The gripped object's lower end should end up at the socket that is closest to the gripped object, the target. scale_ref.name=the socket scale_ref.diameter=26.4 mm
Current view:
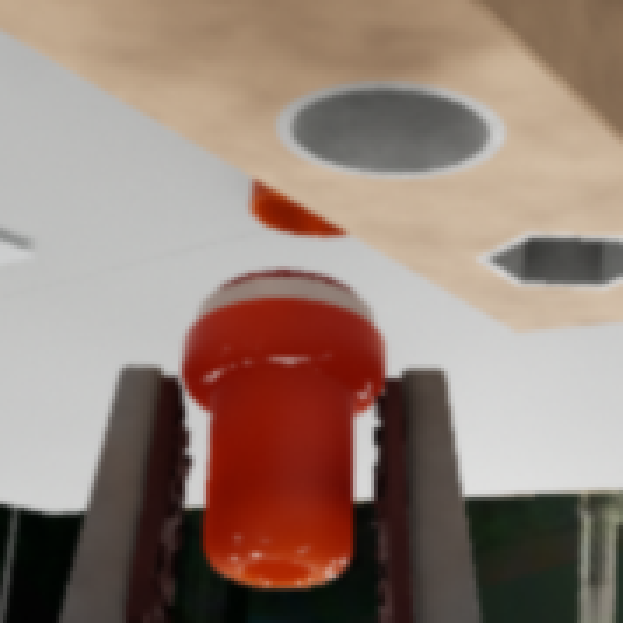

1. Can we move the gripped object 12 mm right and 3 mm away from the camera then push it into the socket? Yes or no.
No. Tilt the gripped object's tail end 3° left and 13° away from the camera, pivoting on its leading end. Then make that move, and slide it straight in.
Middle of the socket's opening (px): (389, 133)
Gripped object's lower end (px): (285, 310)
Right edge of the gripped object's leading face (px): (371, 311)
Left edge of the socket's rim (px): (291, 127)
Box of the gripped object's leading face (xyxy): [200, 265, 370, 349]
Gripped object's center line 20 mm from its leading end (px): (280, 452)
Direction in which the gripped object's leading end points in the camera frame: [0.06, -0.90, 0.42]
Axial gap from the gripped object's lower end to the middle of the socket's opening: 27 mm
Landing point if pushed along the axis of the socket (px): (303, 119)
